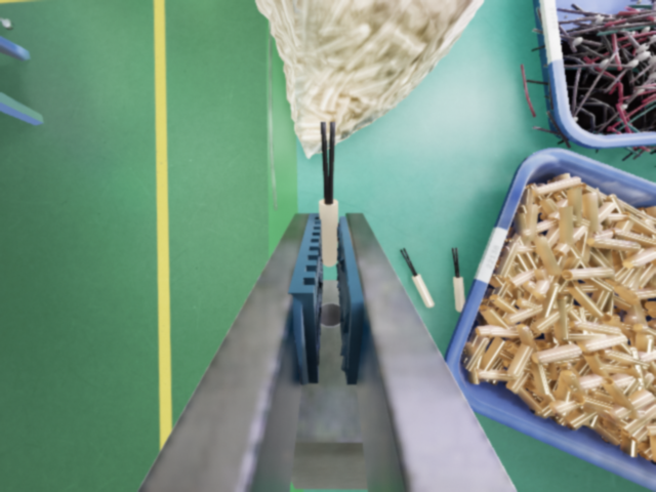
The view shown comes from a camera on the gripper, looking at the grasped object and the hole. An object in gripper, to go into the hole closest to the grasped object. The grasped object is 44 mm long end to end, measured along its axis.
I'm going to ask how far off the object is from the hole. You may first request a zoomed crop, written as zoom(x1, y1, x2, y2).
zoom(210, 140, 420, 350)
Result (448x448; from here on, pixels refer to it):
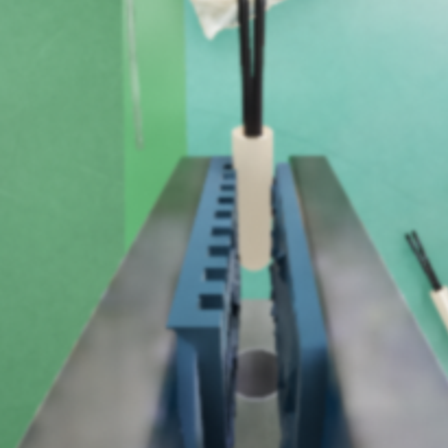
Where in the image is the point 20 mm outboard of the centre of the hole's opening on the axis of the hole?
[253, 289]
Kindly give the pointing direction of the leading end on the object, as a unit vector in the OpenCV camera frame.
[0.01, 0.85, 0.53]
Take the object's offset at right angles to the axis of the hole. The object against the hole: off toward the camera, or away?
away
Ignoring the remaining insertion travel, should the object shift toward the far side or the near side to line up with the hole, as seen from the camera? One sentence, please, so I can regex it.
It should shift toward the near side.
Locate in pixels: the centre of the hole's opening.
[256, 372]
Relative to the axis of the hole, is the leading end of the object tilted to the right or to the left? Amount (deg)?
left, 1°
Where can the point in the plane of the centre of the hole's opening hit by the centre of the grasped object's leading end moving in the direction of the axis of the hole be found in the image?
[257, 360]
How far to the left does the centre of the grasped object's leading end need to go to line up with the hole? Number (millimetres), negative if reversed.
0
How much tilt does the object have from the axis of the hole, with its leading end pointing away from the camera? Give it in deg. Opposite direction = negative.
1
